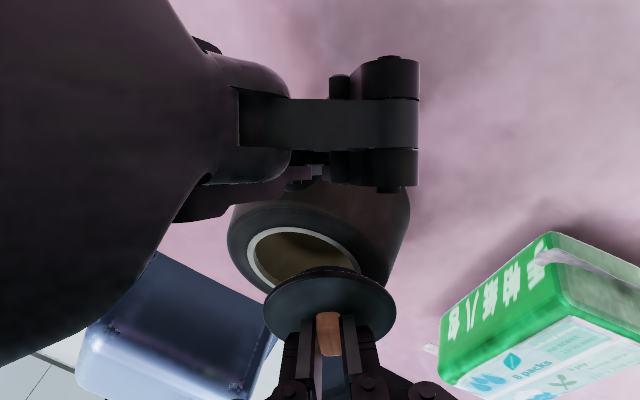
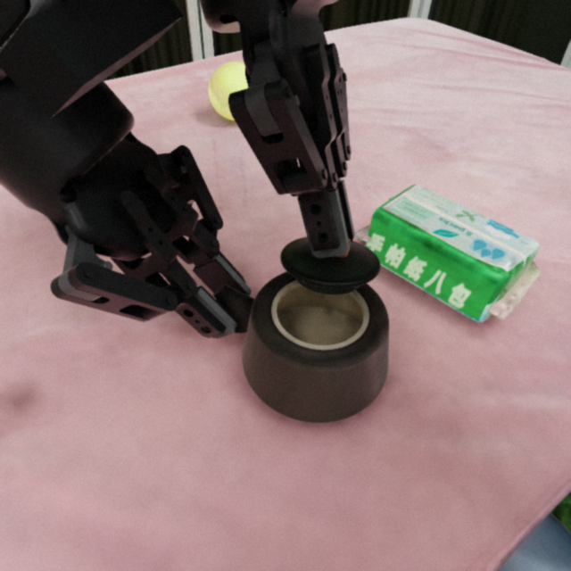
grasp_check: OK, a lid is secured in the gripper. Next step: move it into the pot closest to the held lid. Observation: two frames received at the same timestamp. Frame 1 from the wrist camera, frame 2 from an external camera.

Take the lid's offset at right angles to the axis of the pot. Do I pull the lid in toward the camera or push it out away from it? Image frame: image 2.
Pull it in toward the camera, 16.7 mm.

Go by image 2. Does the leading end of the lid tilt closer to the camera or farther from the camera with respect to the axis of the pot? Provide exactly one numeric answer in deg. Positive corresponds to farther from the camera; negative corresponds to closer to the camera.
-13

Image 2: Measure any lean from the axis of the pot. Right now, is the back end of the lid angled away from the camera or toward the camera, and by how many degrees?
Away from the camera, 13 degrees

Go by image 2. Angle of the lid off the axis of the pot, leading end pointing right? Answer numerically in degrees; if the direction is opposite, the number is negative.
-1

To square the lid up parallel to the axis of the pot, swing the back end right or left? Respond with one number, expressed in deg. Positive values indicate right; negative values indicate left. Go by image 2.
-1
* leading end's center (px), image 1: (329, 294)
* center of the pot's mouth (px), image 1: (303, 268)
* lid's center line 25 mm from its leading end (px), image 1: (329, 341)
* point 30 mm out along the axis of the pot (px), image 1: (286, 319)
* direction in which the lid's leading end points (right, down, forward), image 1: [0.02, -0.65, 0.76]
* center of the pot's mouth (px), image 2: (320, 310)
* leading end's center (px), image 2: (328, 276)
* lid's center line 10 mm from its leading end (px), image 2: (329, 262)
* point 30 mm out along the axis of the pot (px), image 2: (324, 275)
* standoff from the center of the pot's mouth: 13.8 mm
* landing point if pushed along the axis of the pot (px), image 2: (326, 291)
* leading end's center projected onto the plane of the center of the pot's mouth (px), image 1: (335, 271)
